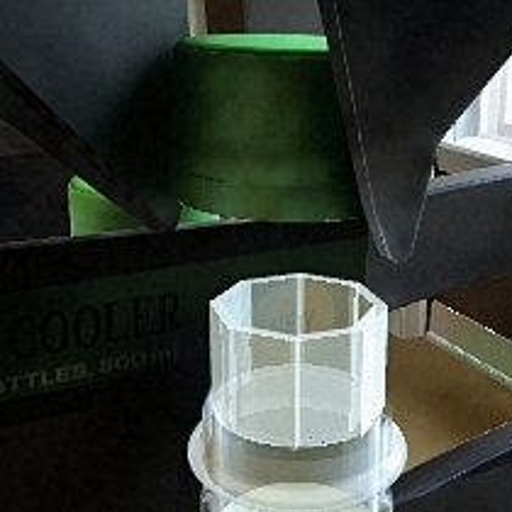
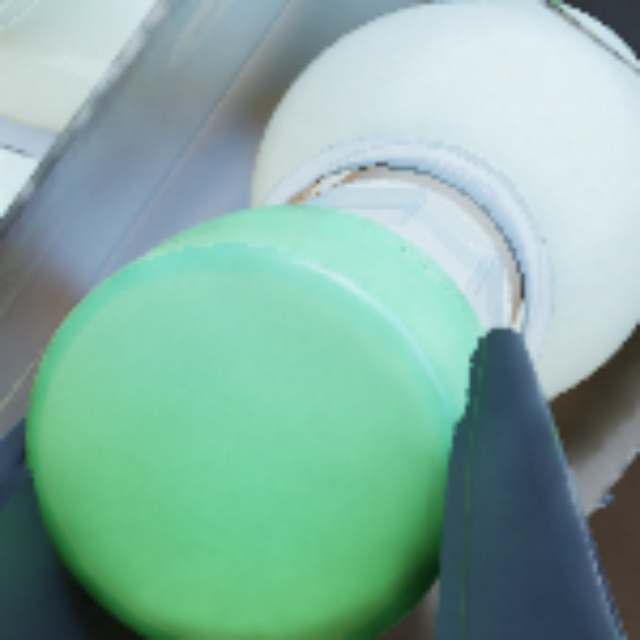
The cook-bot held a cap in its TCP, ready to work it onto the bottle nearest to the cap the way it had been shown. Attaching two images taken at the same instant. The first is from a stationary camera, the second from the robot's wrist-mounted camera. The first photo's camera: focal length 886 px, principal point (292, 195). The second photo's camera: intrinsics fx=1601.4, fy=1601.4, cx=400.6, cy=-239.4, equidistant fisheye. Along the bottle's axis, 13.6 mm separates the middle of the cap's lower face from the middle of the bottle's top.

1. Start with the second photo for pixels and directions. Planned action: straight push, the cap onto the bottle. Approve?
Yes. It's lined up and straight, so slide it straight on.

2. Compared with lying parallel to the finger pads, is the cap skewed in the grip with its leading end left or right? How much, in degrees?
0°

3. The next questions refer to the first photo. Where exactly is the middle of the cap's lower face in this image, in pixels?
(285, 192)

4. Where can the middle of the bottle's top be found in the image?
(297, 304)

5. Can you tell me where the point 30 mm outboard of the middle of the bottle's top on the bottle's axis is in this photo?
(298, 44)

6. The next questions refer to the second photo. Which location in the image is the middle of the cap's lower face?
(298, 400)

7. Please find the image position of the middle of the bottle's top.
(353, 340)

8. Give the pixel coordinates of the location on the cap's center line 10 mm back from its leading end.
(263, 437)

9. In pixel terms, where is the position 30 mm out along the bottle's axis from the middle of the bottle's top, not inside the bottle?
(253, 456)

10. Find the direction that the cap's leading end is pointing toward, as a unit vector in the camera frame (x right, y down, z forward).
[0.13, 0.17, 0.98]

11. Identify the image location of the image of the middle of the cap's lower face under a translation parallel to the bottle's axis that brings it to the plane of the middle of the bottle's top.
(338, 354)

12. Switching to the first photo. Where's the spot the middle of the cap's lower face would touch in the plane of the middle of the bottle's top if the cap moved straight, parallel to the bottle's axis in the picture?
(285, 305)
